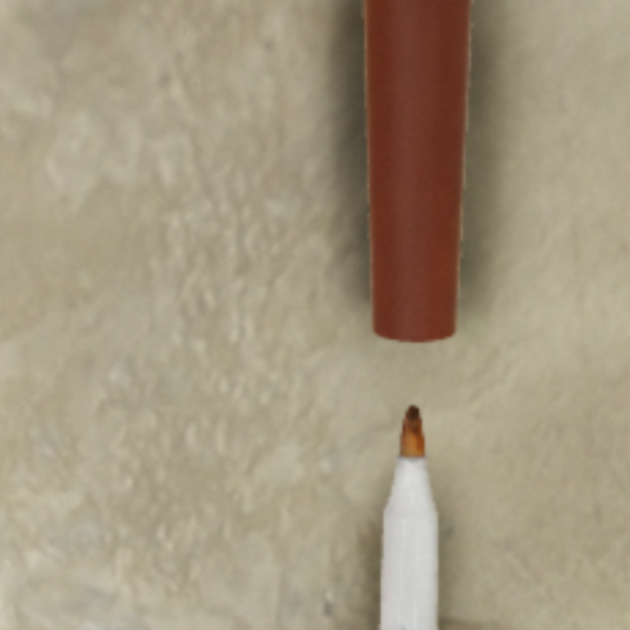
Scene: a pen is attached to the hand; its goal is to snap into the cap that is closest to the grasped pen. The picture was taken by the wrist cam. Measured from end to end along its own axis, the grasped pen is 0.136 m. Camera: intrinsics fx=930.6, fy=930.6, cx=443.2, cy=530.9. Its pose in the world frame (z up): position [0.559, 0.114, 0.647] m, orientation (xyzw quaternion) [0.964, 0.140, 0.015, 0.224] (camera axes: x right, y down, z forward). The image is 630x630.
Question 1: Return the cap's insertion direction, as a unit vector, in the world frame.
[-0.25, 0.97, 0.03]

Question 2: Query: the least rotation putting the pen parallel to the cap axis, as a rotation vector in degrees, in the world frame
[13, 4, 0]

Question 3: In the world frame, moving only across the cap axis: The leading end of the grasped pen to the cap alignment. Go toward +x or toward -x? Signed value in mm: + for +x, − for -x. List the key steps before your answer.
Move to the right ≈ 0.1 mm, along [0.97, 0.25, -0.06]
Move away from the viewer ≈ -8.5 mm, along [-0.06, 0.01, -1.00]
x: 0.1 × 0.97 + -8.5 × -0.06 = 0.6 mm
So: 0.6

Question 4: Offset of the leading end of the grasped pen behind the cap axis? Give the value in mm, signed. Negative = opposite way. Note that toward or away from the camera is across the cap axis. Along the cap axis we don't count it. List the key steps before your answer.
Leading end at (413, 404), cap at (414, 330)
Gap along the axis ≈ 12.9 mm
Pushed straight in, it lands at (414, 313)
Its miss has a component of 16.9 px away from the viewer
Scale that way ≈ 1.98 px/mm
Offset = 16.9 / 1.98 = 8.5 mm
So: 8.5

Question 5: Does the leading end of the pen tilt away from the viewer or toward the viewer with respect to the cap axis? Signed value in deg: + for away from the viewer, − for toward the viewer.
14

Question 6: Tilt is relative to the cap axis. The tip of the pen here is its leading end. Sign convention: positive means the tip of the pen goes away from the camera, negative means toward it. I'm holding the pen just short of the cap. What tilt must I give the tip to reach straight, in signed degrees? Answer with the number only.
-14
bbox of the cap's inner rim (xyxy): [377, 321, 450, 340]
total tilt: 14°
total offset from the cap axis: 8.5 mm
